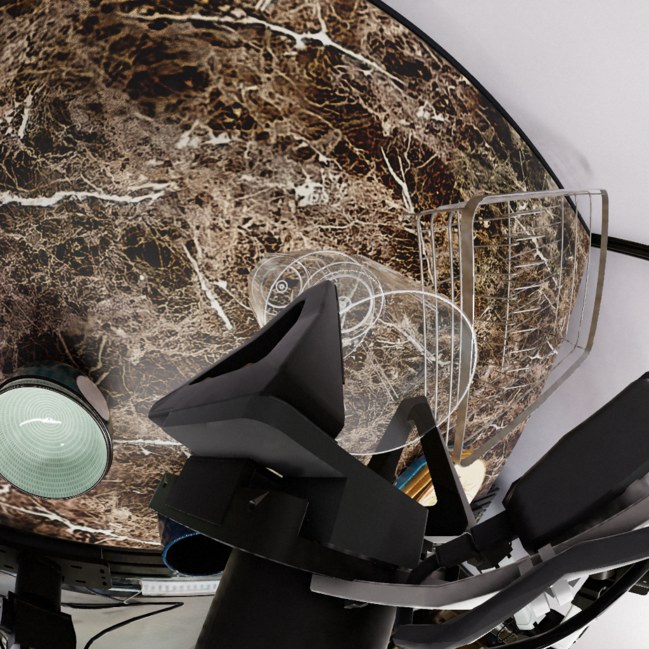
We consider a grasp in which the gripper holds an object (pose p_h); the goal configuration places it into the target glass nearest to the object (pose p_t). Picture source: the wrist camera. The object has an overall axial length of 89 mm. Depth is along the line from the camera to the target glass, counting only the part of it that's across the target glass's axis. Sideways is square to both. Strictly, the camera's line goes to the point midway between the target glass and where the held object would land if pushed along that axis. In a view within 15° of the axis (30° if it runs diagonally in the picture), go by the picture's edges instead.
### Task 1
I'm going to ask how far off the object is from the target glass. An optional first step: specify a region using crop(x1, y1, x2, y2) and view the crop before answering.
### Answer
crop(180, 140, 560, 520)
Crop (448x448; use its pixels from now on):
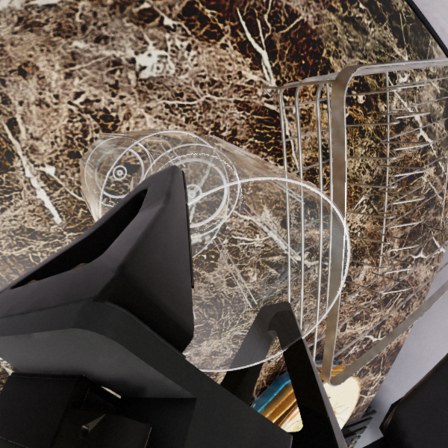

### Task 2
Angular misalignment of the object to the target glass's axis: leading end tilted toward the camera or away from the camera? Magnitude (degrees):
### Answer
10° away

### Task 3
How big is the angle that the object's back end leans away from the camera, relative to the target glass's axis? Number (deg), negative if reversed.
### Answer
-10

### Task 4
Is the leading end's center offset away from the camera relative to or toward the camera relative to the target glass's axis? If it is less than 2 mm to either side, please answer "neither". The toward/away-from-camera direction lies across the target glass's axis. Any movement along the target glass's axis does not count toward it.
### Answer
neither

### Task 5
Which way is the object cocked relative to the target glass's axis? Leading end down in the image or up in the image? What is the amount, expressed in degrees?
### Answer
14° up

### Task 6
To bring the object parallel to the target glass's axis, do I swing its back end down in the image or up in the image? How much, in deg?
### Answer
14° up
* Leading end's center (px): (190, 192)
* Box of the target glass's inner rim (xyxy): [102, 133, 227, 267]
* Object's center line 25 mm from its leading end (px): (202, 212)
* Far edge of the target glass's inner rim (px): (217, 229)
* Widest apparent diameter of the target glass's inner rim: 139 px
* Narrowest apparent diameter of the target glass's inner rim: 119 px
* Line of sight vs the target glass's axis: 31°
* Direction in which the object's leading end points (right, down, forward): [-0.18, -0.43, 0.88]
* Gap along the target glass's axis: 13.3 mm
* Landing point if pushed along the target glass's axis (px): (179, 187)
